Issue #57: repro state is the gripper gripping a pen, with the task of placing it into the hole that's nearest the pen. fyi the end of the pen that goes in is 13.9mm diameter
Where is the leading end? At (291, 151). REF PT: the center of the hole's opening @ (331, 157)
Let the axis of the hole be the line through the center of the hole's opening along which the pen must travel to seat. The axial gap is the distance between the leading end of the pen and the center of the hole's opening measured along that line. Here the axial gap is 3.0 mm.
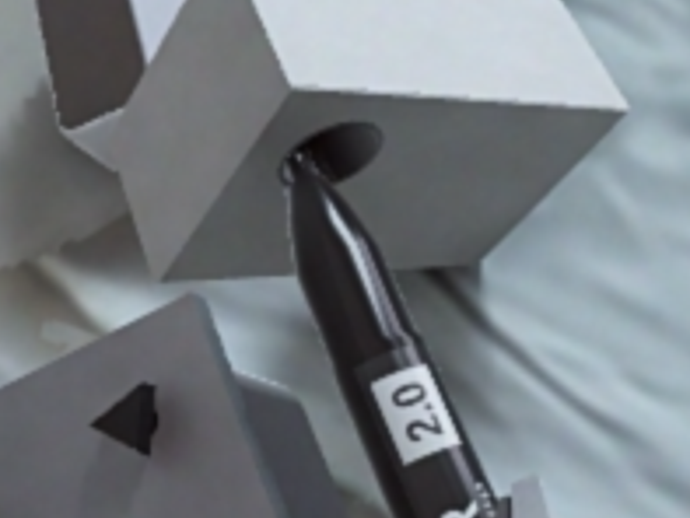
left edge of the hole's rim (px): (285, 177)
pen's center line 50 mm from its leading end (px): (410, 431)
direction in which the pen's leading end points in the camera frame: [-0.38, -0.81, 0.45]
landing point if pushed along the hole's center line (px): (285, 137)

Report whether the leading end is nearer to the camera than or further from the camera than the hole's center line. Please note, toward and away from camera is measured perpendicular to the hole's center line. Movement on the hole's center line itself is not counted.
nearer

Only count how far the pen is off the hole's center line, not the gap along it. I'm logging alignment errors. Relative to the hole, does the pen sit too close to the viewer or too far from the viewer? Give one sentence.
It sits too close to the viewer.

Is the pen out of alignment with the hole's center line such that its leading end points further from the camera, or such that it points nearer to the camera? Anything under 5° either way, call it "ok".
ok

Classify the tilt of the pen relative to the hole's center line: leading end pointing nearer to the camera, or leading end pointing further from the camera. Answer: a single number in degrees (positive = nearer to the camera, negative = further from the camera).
3

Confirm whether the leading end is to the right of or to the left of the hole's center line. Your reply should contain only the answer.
left
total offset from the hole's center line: 13.3 mm
